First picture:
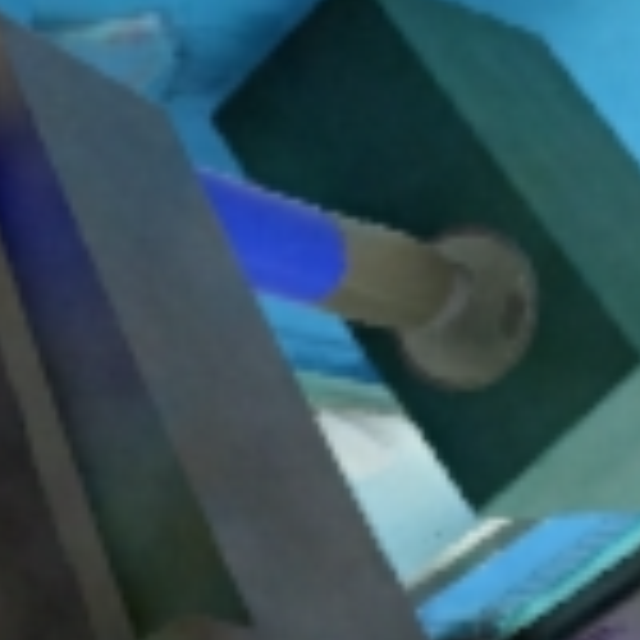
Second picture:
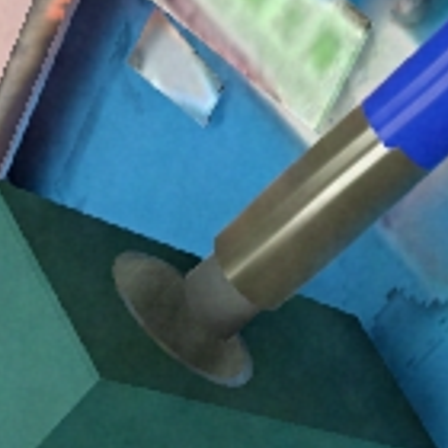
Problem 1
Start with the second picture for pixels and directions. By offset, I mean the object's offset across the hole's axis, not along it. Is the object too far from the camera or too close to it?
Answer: Too far from the camera, by 2.1 mm.
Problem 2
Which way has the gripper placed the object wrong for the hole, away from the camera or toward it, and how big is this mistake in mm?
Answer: Away from the camera, 2.1 mm.
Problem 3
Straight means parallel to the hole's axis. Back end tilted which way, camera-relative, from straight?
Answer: Toward the camera.
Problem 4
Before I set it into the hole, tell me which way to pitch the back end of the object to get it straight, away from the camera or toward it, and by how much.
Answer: Away from the camera by 5°
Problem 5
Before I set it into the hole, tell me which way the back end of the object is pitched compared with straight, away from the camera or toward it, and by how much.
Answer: Toward the camera by 5°
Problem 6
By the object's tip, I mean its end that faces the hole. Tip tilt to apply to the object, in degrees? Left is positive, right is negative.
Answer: -4°
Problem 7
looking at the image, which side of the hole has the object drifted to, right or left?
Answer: right
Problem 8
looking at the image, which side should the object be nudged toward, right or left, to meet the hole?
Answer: left
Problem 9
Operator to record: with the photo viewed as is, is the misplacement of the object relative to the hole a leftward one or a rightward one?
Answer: Rightward
